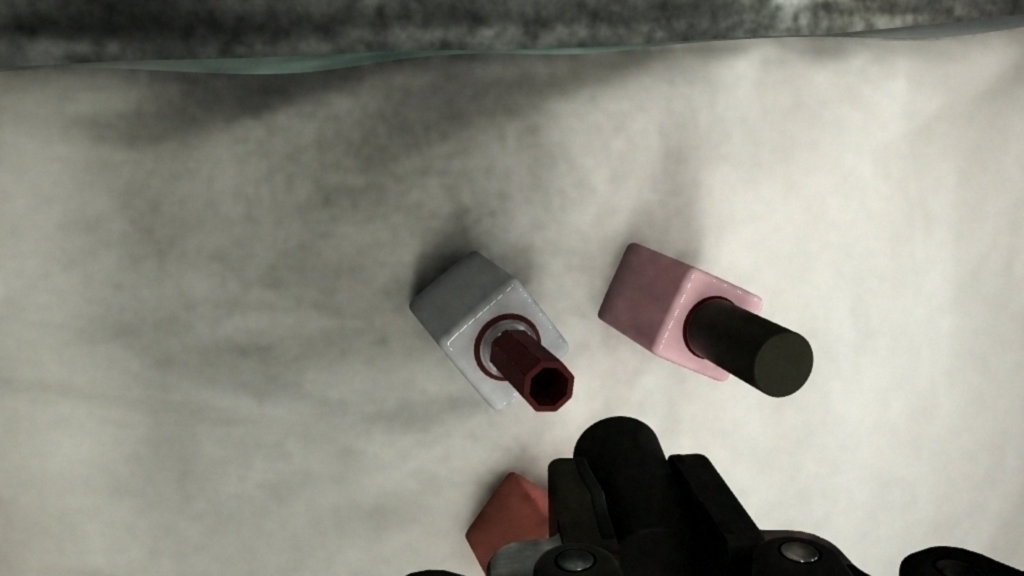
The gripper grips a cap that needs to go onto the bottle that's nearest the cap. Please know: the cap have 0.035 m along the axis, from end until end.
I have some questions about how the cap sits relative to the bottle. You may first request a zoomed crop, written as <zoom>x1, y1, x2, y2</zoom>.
<zoom>470, 186, 860, 576</zoom>
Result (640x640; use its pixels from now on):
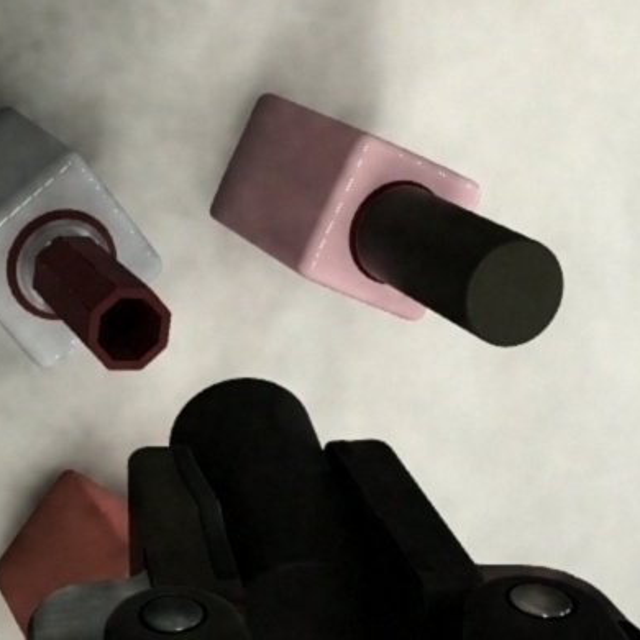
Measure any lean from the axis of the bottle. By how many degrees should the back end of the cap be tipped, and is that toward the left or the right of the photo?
13°, toward the right.
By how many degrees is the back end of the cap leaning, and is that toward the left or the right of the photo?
13°, toward the left.
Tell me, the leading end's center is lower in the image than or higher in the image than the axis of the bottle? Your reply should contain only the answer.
Lower
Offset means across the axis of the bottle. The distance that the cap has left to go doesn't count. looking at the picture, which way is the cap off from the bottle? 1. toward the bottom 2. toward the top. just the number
1
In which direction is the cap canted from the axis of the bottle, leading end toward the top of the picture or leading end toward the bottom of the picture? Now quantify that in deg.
9° up
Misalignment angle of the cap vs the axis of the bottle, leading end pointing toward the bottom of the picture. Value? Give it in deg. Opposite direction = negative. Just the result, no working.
-9
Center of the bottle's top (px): (129, 329)
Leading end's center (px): (240, 439)
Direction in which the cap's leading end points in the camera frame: [-0.07, -0.37, 0.93]
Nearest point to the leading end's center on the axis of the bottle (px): (233, 428)
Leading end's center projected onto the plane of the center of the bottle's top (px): (135, 339)
